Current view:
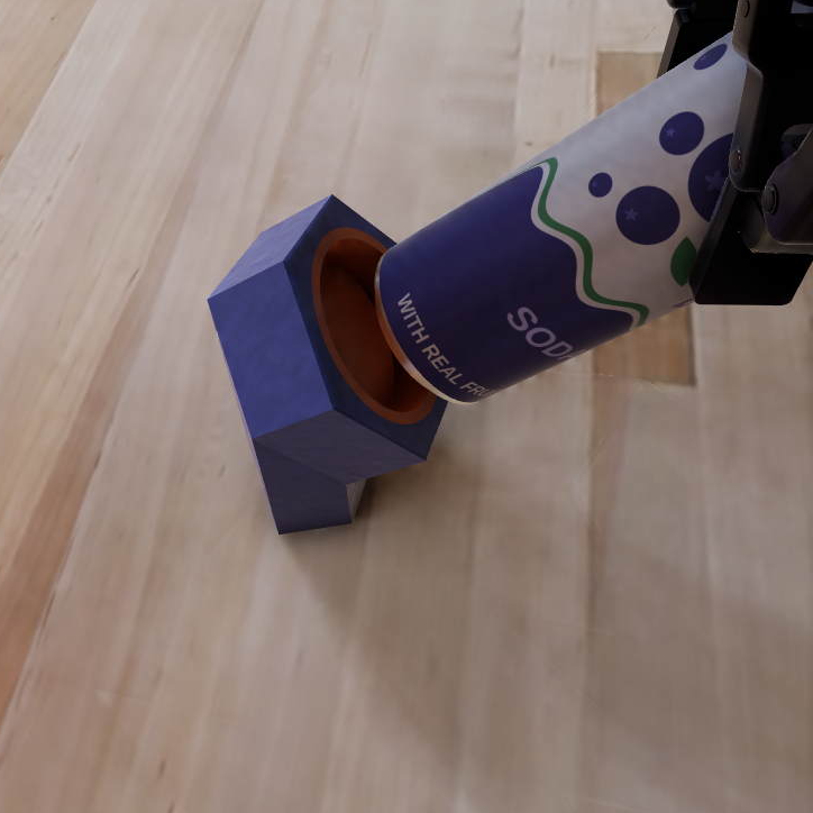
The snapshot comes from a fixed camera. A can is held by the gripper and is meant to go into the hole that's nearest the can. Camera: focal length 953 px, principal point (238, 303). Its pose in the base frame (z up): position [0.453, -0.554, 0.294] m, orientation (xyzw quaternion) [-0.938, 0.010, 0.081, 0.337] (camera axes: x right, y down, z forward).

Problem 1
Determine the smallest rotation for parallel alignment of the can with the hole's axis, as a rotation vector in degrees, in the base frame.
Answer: [2, 6, -2]
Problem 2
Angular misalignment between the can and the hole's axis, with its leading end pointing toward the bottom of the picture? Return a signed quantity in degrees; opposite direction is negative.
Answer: 6
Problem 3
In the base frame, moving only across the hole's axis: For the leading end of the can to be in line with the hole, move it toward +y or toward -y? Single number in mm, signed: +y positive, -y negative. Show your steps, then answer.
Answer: Move toward the bottom of the picture ≈ -6.8 mm, along [0.32, -0.75, -0.57]
Move away from the viewer ≈ -12.3 mm, along [0.48, 0.65, -0.59]
y: -6.8 × -0.75 + -12.3 × 0.65 = -2.9 mm
=> -2.9
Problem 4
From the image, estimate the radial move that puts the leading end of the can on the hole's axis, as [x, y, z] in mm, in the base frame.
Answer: [-8.1, -2.9, 11.2]
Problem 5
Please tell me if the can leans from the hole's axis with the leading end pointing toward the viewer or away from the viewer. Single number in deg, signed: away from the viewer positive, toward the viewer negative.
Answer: 3
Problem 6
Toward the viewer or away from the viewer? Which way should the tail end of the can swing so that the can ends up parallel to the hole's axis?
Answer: Away
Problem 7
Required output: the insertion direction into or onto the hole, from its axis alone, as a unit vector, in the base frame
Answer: [-0.82, 0.09, -0.57]
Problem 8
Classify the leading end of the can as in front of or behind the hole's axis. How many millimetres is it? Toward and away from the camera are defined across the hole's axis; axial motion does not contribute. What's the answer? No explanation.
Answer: Behind, 12.3 mm
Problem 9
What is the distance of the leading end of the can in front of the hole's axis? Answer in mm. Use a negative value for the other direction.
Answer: -12.3
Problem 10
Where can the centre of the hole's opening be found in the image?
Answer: (379, 323)
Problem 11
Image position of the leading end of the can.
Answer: (424, 329)
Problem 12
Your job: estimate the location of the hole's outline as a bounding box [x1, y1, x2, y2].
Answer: [319, 238, 432, 411]
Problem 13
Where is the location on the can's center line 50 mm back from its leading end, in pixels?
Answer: (563, 253)
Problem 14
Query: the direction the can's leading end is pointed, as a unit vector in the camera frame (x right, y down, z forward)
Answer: [-0.64, 0.43, 0.64]
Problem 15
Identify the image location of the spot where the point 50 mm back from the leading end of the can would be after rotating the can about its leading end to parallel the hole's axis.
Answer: (575, 268)
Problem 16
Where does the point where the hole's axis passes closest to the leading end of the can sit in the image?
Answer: (396, 315)
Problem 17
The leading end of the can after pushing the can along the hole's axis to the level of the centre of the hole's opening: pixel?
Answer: (406, 336)
